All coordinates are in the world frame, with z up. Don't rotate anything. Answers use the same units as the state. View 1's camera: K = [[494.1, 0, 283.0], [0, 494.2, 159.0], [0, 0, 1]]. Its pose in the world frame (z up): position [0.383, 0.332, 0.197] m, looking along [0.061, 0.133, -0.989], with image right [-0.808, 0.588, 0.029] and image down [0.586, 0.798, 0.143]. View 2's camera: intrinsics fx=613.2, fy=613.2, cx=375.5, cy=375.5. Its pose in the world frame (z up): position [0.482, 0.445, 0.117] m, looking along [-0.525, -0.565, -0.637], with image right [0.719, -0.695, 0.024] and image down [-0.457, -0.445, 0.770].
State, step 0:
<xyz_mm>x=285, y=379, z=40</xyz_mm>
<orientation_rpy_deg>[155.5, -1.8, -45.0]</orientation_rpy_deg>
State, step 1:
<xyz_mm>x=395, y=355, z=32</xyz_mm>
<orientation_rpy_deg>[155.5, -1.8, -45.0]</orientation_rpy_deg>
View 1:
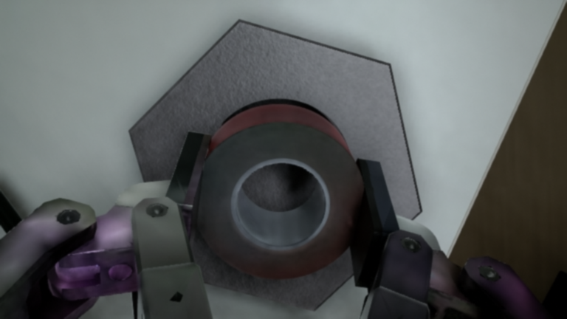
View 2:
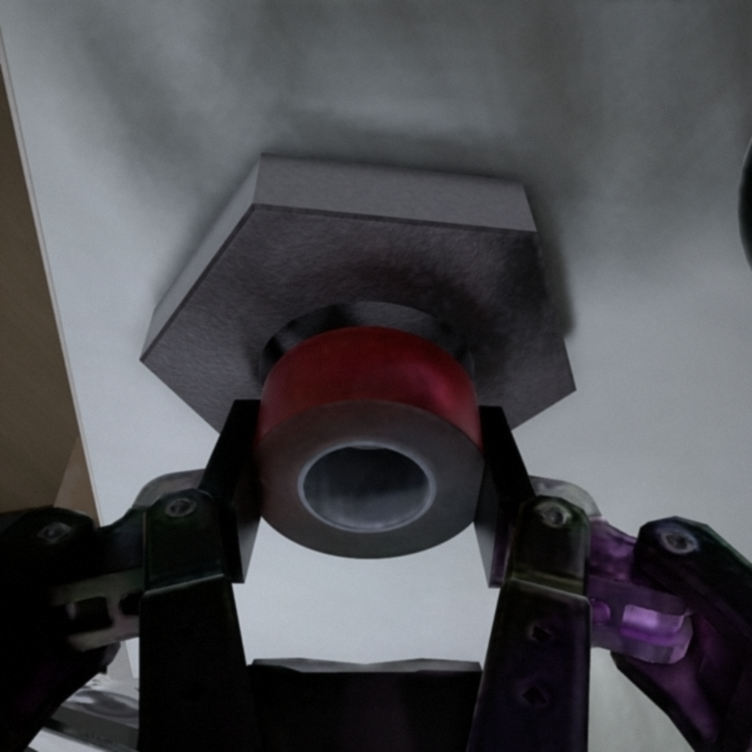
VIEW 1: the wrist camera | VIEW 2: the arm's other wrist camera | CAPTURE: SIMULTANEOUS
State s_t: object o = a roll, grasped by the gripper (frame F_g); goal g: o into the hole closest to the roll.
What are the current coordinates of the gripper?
x=395, y=355, z=32
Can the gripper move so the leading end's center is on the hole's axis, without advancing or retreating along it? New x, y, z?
x=395, y=355, z=32
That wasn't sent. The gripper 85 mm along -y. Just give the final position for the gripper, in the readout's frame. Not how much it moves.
x=395, y=270, z=32
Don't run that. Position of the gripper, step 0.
x=285, y=379, z=40
